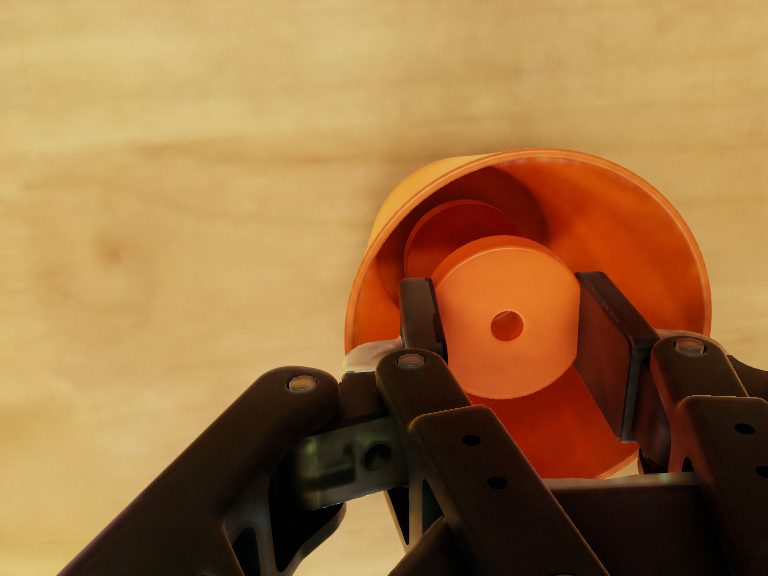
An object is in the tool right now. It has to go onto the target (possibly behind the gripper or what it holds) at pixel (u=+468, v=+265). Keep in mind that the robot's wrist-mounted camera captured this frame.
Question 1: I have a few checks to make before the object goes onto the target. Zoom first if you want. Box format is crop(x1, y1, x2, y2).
crop(350, 120, 700, 470)
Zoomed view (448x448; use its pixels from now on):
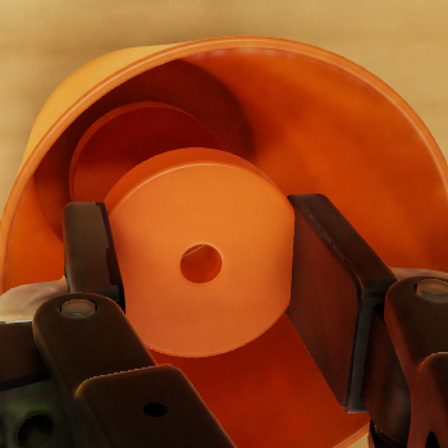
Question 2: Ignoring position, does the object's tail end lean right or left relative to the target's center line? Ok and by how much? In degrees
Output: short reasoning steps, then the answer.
Leading end at (189, 243)
10 mm back along its center line: (200, 263)
If it were straight, that would be at (202, 260)
The difference has a component of 1.9 px left
At about 5.68 px/mm, that's 1.9 / 5.68 = 0.3 mm
Its tail end leans asin(0.3 / 10) = 2° that way, so its leading end points right
So: left, 2°
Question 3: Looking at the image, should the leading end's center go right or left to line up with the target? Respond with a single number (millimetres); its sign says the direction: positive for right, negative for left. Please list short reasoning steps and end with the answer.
Leading end at (189, 243), target at (151, 186)
Gap along the axis ≈ 47.4 mm
Pushed straight on, it lands at (145, 182)
Its miss has a component of 6.3 px left
Scale that way ≈ 4.26 px/mm
Offset = 6.3 / 4.26 = 1.5 mm
So: 1.5
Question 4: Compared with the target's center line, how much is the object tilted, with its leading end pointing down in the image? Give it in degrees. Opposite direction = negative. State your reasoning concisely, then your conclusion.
Leading end at (189, 243)
10 mm back along its center line: (200, 263)
If it were straight, that would be at (202, 260)
The difference has a component of 2.8 px down in the image
At about 5.47 px/mm, that's 2.8 / 5.47 = 0.5 mm
Its tail end leans asin(0.5 / 10) = 3° that way, so its leading end points up in the image
So: -3
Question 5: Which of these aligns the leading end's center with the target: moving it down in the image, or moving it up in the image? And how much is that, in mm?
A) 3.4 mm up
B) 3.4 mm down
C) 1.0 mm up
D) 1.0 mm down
D
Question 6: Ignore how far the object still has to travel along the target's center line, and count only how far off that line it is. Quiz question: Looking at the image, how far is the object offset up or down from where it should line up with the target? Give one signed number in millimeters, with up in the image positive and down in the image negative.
+1.0 mm
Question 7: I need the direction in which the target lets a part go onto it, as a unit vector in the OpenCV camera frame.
[-0.07, -0.27, 0.96]
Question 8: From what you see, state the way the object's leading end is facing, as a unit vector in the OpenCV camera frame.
[-0.04, -0.32, 0.95]
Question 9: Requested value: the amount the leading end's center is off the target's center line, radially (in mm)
1.8 mm
